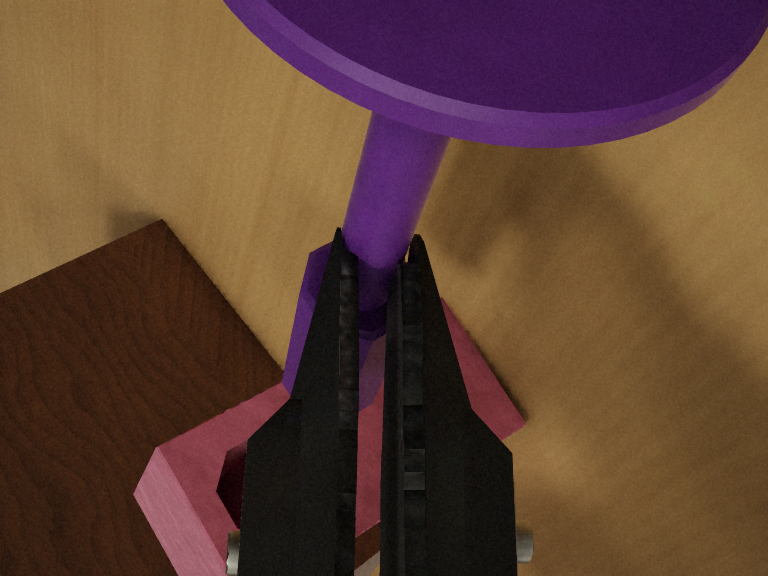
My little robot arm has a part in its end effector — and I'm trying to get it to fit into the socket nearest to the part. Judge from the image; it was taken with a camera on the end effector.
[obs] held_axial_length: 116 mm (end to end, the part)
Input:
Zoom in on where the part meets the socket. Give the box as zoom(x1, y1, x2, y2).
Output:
zoom(150, 166, 560, 576)
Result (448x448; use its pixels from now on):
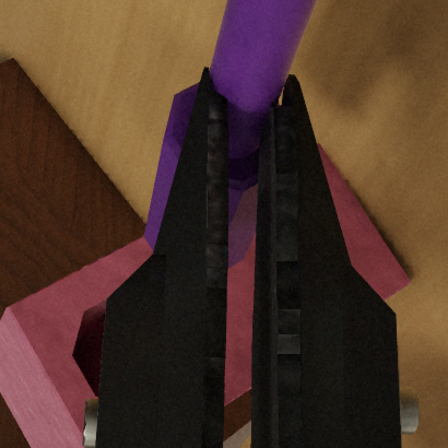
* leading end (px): (197, 231)
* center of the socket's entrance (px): (130, 347)
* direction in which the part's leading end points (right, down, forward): [-0.17, 0.46, 0.87]
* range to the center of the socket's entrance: 20.5 cm
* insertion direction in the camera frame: [-0.34, 0.41, 0.85]
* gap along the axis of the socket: 31.2 mm
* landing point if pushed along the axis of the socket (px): (153, 281)
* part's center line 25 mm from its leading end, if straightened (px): (243, 178)
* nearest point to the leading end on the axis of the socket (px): (173, 305)
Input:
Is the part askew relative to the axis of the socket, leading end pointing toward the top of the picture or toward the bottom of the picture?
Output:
down
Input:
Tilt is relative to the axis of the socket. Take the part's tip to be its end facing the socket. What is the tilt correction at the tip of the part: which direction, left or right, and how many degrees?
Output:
Left, 10°
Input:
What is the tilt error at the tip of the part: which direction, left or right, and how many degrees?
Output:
Right, 10°
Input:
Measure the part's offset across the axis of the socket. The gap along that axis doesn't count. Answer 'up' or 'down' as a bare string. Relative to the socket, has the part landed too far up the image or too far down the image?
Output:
up
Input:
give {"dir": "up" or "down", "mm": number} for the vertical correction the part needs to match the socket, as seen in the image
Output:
{"dir": "down", "mm": 14.1}
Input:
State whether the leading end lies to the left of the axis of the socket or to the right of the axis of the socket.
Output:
right
